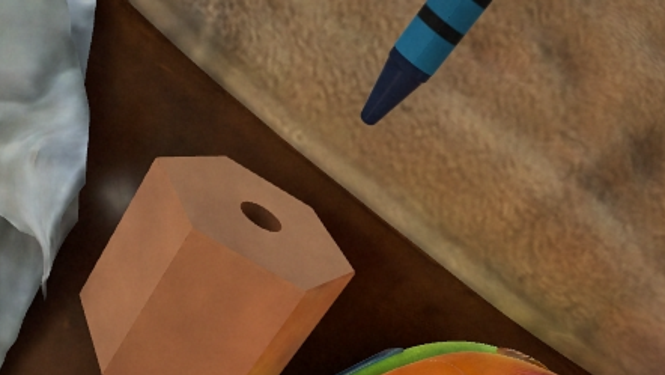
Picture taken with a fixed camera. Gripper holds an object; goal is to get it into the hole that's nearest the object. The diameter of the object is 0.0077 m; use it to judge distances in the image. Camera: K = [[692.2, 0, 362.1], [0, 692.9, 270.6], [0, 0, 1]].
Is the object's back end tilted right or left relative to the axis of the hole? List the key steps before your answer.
Leading end at [365, 122]
20 mm back along its center line: [445, 18]
If it were straight, that would be at [439, 13]
The difference has a component of 7.5 px right
At about 6.71 px/mm, that's 7.5 / 6.71 = 1.1 mm
Its back end leans asin(1.1 / 20) = 3° that way, so its leading end points left
Answer: Right
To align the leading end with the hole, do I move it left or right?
Left
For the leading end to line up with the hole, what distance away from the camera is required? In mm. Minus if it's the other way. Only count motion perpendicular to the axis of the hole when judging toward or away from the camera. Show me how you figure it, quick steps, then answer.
Leading end at [365, 122], hole at [261, 216]
Gap along the axis ≈ 27.6 mm
Pushed straight in, it lands at [277, 251]
Its miss has a component of 20.1 px toward the camera
Scale that way ≈ 2.2 px/mm
Offset = 20.1 / 2.2 = 9.1 mm
Answer: +9.1
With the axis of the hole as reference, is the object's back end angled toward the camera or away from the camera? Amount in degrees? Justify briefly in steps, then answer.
If it were straight, the object would be seen about 78° from end-on
It's seen about 75° from end-on
Its back end leans 78 - 75 = 3° toward the camera, so its leading end points away from the camera
Answer: 3 degrees toward
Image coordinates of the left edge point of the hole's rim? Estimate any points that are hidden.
[240, 203]
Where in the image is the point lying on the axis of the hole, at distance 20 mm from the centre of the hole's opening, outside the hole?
[318, 129]
